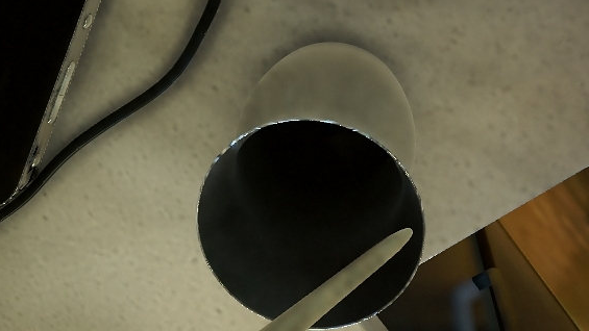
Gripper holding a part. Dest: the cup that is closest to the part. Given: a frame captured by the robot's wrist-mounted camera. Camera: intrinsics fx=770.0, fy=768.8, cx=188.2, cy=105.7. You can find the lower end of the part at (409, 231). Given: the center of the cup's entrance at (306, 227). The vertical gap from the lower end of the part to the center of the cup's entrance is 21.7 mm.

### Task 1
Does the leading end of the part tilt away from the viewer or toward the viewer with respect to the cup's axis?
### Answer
Away

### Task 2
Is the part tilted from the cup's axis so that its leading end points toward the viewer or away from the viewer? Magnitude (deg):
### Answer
7.4 degrees away

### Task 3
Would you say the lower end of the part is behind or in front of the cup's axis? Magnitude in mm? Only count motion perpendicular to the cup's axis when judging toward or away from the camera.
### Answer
11.3 mm in front

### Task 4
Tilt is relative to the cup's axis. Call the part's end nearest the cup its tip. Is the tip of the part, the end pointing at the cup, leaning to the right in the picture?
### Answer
Yes
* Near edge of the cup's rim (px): (311, 120)
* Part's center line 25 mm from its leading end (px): (382, 251)
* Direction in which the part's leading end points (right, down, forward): [0.54, -0.10, 0.83]
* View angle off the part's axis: 22.5 degrees
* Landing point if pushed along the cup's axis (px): (406, 205)
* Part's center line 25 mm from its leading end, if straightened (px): (413, 266)
